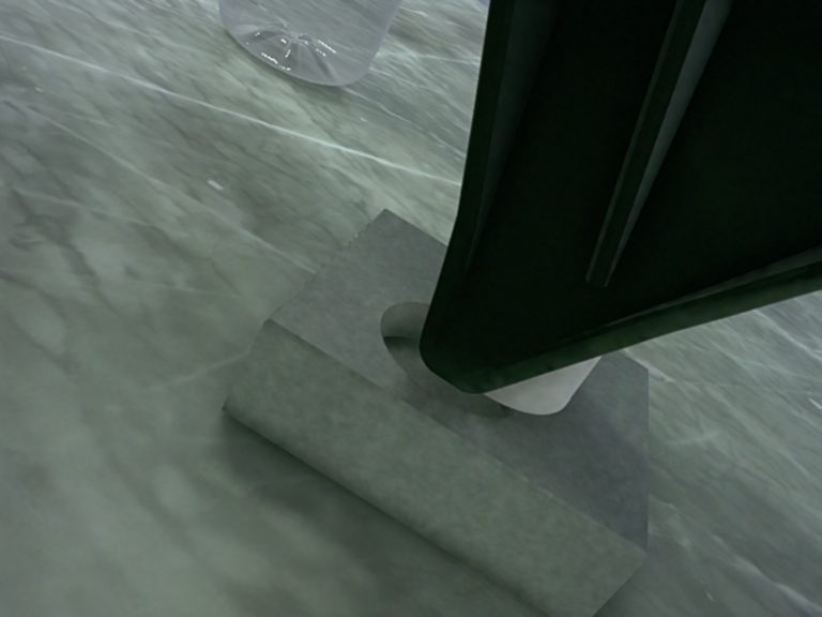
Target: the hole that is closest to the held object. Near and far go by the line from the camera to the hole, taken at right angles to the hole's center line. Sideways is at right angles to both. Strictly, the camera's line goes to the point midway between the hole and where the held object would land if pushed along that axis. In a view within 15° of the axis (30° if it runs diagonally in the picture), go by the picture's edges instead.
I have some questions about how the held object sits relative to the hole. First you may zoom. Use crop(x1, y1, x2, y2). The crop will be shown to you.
crop(300, 207, 710, 617)
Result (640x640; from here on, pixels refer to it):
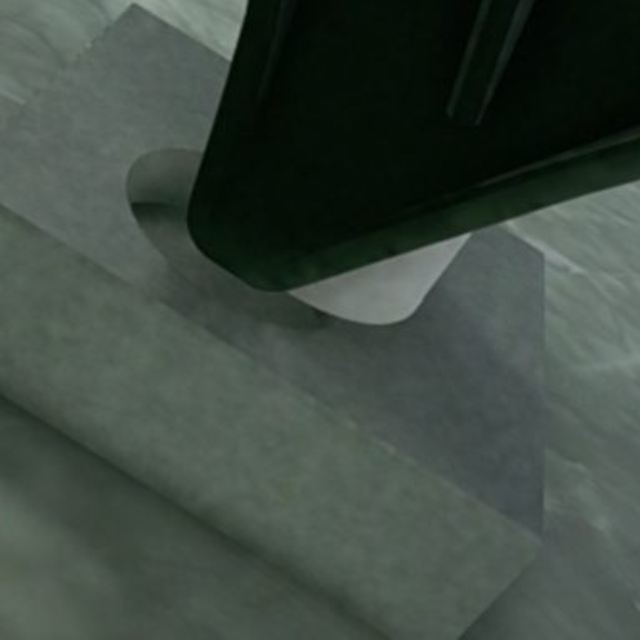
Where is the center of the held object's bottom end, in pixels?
(312, 233)
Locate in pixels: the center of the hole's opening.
(244, 233)
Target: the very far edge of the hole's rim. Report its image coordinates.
(279, 186)
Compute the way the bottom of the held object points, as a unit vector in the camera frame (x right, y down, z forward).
[-0.45, 0.75, 0.48]
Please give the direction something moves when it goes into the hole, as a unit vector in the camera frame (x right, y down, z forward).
[-0.45, 0.76, 0.46]
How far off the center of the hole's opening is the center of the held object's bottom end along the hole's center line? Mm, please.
3 mm
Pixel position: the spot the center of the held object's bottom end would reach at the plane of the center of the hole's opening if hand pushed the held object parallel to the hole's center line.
(302, 249)
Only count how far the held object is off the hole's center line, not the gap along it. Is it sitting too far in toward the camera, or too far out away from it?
Too far out away from it
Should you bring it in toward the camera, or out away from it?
In toward the camera
